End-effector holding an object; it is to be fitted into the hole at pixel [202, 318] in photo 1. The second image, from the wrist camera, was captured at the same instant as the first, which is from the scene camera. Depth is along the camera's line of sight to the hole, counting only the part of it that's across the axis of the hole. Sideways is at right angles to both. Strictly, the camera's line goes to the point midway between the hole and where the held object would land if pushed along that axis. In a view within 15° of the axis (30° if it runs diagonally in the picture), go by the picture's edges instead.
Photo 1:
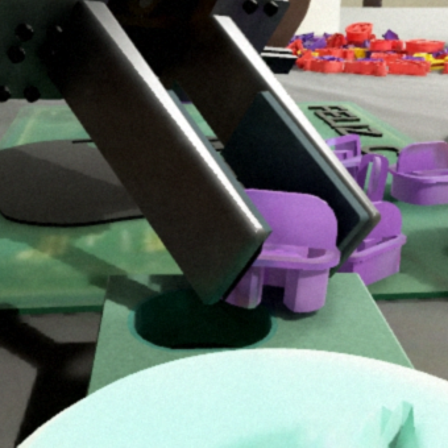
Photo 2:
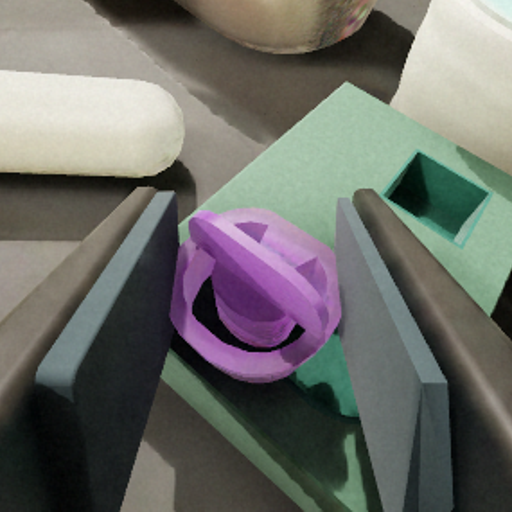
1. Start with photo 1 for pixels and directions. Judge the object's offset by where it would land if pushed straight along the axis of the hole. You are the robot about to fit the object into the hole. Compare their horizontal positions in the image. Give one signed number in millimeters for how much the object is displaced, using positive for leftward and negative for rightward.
-14 mm
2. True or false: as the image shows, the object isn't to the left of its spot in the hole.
True
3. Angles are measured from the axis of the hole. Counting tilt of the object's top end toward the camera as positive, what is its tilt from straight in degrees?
-5.4°
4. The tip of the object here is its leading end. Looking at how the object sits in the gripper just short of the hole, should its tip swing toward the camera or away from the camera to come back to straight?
Its tip should swing 5.4° away from the camera.
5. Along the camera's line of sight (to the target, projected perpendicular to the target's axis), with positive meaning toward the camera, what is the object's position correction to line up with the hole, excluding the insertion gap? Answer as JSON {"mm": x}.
{"mm": 10}
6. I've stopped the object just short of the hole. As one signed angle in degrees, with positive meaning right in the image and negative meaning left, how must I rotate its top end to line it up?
-4.8°
